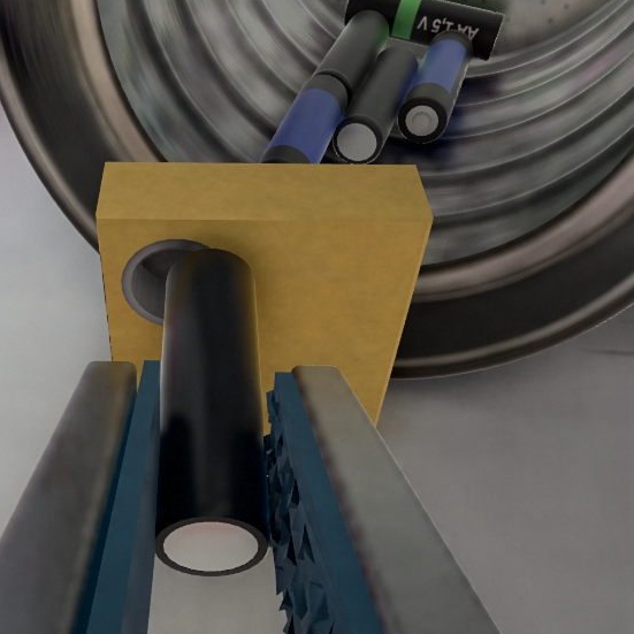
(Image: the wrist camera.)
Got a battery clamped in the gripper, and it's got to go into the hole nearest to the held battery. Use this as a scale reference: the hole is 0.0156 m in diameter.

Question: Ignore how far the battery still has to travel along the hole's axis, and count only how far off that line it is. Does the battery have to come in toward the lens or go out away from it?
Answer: out
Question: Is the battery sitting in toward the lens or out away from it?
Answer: in
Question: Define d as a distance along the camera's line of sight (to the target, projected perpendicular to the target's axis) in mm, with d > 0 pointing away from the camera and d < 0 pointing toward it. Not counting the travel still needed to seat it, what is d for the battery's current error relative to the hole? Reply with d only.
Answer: -2.9
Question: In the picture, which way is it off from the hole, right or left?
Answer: right
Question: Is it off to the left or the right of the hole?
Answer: right
